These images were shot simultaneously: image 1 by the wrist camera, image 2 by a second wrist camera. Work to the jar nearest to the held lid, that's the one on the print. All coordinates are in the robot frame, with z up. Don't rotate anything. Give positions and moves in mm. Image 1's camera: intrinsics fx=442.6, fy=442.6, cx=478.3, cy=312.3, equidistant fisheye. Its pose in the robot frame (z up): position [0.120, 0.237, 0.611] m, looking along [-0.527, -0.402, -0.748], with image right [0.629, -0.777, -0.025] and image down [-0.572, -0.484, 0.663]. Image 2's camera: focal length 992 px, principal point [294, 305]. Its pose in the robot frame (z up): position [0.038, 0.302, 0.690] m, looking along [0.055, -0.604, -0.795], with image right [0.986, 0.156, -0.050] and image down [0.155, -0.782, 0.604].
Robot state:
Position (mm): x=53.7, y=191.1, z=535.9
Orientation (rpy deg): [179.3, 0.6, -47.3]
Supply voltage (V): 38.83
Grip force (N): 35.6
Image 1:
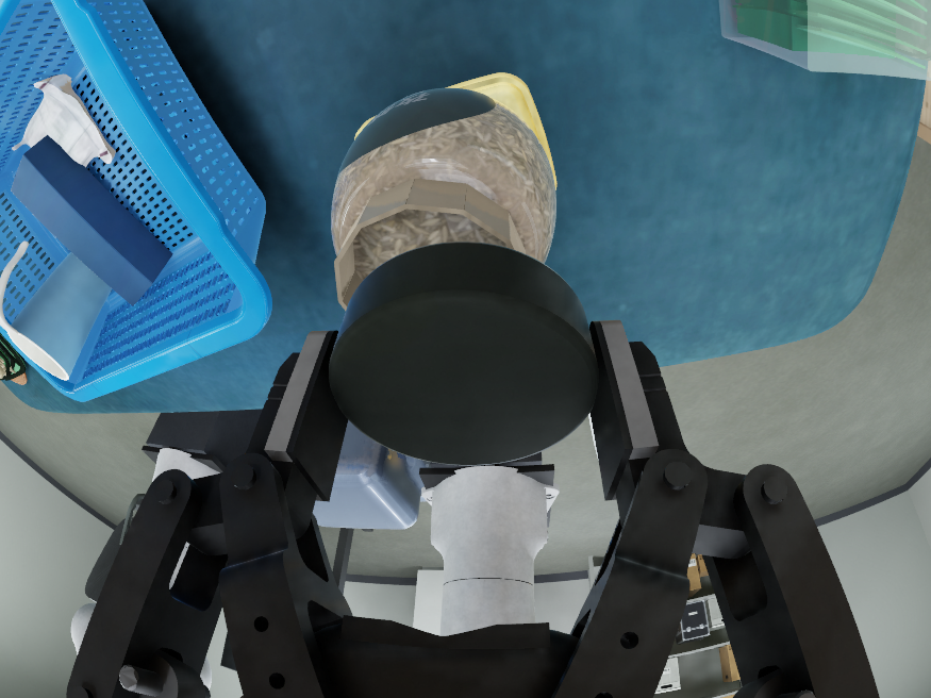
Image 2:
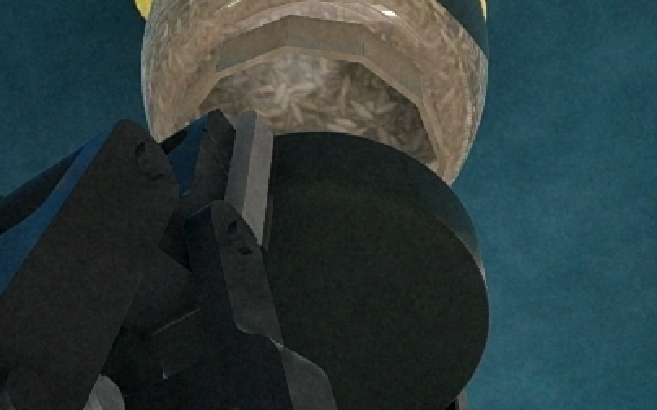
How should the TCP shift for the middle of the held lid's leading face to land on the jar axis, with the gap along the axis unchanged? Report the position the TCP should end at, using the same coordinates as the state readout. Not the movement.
x=49.0, y=201.6, z=535.9
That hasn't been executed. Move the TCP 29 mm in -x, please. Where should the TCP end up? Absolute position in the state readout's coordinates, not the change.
x=24.7, y=191.1, z=535.9
